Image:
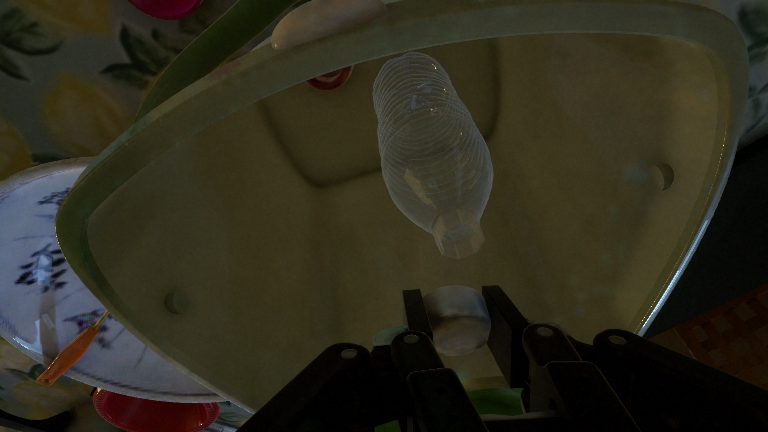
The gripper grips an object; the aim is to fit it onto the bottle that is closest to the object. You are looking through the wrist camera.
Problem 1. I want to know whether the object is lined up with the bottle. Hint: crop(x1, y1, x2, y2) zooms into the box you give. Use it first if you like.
crop(360, 190, 550, 380)
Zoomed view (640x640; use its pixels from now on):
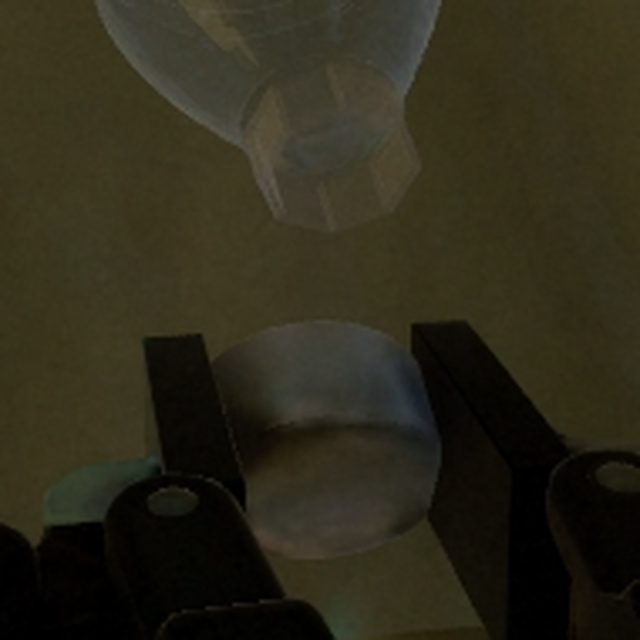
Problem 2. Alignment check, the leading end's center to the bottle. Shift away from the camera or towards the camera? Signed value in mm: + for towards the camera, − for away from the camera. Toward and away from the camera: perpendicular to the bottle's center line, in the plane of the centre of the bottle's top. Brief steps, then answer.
Leading end at x=305, y=393, bottle at x=338, y=172
Gap along the axis ≈ 34.0 mm
Pushed straight on, it lands at x=257, y=204
Its miss has a component of 9.0 px away from the camera
Scale that way ≈ 5.27 px/mm
Offset = 9.0 / 5.27 = 1.7 mm
Final answer: 1.7
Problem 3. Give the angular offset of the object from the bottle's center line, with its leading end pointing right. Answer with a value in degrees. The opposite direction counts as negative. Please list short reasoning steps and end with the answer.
Leading end at x=305, y=393
10 mm back along its center line: x=319, y=463
If it were straight, that would be at x=322, y=461
The difference has a component of 3.2 px left
At about 8.74 px/mm, that's 3.2 / 8.74 = 0.4 mm
Its rear end leans asin(0.4 / 10) = 2° that way, so its leading end points right
Final answer: 2
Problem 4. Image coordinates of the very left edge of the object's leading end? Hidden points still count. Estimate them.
x=191, y=419
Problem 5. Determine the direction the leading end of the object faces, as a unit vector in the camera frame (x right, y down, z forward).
[-0.04, -0.63, 0.78]
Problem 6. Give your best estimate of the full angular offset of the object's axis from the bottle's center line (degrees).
2°
